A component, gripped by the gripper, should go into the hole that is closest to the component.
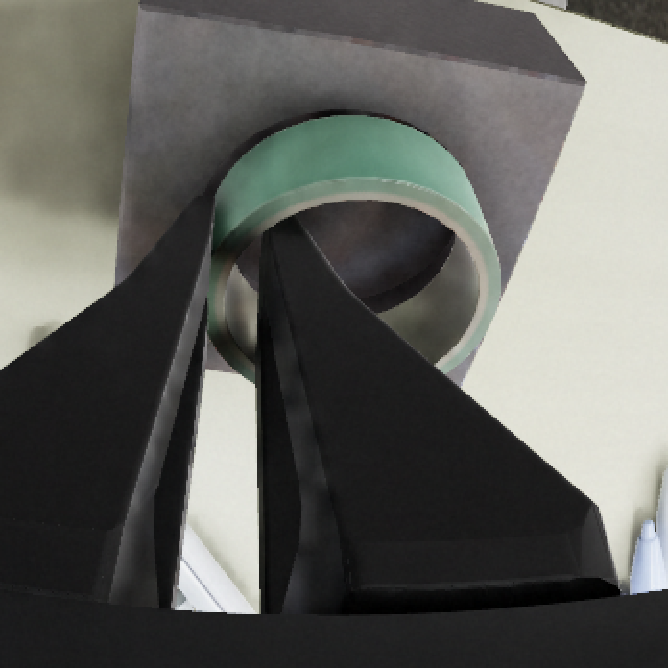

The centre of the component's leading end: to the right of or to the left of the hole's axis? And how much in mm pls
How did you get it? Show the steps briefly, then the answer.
Leading end at [343, 235], hole at [338, 235]
Gap along the axis ≈ 3.2 mm
Pushed straight in, it lands at [342, 223]
Its miss has a component of 5.5 px to the right
Scale that way ≈ 6.17 px/mm
Offset = 5.5 / 6.17 = 0.9 mm
Answer: Right, 0.9 mm

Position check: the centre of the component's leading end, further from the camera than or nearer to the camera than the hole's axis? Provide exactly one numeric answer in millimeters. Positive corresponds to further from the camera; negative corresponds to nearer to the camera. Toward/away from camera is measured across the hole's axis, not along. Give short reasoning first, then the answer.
Leading end at [343, 235], hole at [338, 235]
Gap along the axis ≈ 3.2 mm
Pushed straight in, it lands at [342, 223]
Its miss has a component of 12.0 px nearer to the camera
Scale that way ≈ 4.99 px/mm
Offset = 12.0 / 4.99 = 2.4 mm
Answer: -2.4
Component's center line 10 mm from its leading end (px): [348, 275]
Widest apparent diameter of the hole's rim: 280 px
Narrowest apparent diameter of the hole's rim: 226 px
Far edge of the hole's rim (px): [347, 337]
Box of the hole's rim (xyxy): [196, 109, 477, 338]
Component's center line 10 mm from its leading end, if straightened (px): [347, 274]
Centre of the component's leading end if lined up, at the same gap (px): [339, 247]
